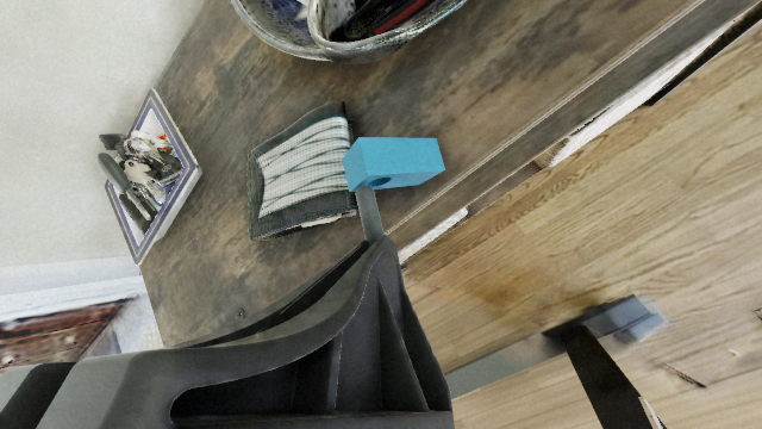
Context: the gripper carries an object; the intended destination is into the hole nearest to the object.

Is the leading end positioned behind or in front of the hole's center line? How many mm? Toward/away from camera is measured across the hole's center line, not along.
Can't tell exactly from this view: probably between 9.0 mm in front and 3.0 mm behind. A closer look or another angle would help.
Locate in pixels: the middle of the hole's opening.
(378, 182)
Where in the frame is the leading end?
(363, 188)
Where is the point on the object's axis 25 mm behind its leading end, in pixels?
(373, 230)
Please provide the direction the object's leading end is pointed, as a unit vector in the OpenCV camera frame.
[-0.23, -0.96, 0.14]
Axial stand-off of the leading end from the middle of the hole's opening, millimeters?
2.5 mm
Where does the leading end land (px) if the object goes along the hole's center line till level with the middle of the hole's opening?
(362, 184)
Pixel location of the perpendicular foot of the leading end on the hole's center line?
(379, 186)
